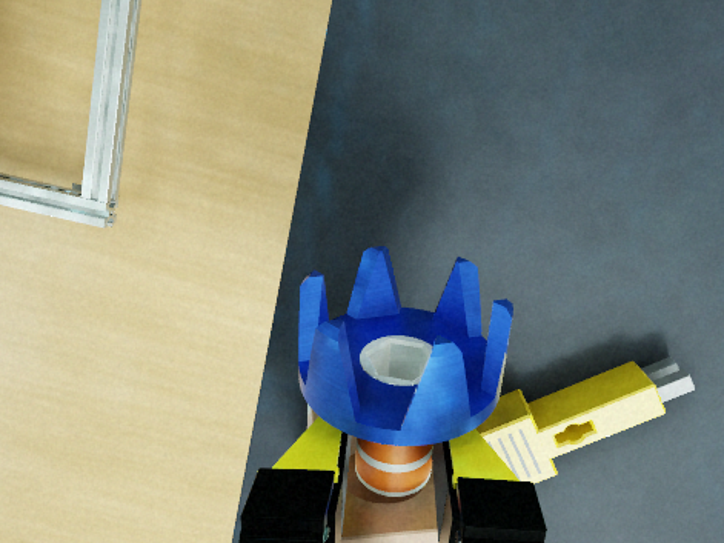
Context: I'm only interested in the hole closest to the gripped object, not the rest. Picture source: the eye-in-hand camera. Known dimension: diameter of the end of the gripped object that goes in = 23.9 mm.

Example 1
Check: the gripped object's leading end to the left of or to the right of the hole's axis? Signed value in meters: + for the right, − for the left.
0.0029
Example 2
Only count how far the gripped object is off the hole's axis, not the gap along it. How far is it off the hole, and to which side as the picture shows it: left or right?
2.9 mm to the right
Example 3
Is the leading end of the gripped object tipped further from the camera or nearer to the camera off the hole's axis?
Further
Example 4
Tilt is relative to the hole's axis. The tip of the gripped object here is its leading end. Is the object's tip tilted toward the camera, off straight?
No.
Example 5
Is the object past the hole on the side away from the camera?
No
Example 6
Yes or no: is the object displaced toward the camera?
Yes
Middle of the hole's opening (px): (383, 473)
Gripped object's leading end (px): (393, 466)
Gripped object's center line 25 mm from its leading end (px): (397, 403)
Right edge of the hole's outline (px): (427, 476)
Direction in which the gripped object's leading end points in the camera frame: [-0.05, 0.91, 0.41]
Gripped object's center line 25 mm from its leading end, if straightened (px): (398, 395)
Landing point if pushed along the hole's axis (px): (392, 478)
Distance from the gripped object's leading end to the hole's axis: 0.0036 m
